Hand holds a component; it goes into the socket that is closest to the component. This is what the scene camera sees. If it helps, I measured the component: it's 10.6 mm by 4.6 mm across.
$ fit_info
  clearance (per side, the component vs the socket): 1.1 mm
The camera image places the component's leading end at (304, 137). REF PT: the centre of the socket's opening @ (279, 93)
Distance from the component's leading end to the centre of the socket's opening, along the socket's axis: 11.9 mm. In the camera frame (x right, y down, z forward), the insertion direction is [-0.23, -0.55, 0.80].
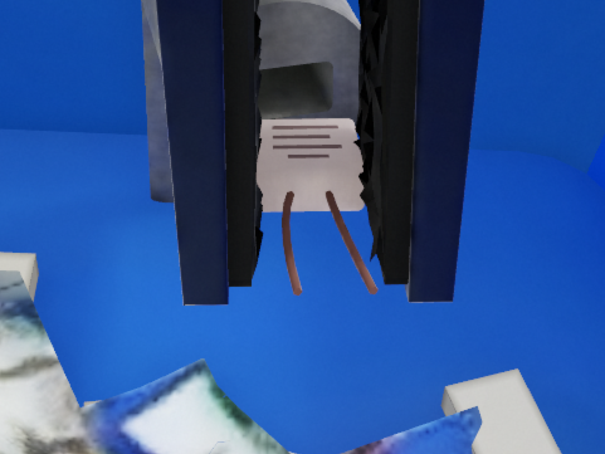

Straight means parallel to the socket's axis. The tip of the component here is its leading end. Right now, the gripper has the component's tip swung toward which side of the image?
Right
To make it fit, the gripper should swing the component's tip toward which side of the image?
Left
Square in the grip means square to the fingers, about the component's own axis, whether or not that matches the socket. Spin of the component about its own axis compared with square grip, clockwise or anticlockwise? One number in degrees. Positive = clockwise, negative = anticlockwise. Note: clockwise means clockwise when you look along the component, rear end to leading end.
0
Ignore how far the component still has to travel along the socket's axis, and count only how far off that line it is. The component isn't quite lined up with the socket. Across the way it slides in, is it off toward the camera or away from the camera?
toward
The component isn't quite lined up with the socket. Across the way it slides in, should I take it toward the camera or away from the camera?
away
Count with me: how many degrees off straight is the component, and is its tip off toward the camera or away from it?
17 degrees, away from the camera.
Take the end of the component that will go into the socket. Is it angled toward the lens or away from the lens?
Away from the lens
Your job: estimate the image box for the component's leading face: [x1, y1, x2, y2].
[253, 116, 354, 158]
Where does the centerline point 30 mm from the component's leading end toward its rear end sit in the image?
(317, 264)
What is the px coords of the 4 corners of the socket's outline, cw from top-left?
(223, 74), (333, 60), (332, 110), (225, 125)
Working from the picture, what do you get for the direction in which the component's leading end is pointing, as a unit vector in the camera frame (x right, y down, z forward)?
[-0.02, -0.35, 0.93]
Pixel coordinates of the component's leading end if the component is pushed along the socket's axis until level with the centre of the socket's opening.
(278, 80)
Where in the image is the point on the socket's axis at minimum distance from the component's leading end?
(304, 150)
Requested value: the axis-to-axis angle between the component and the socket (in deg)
18 degrees
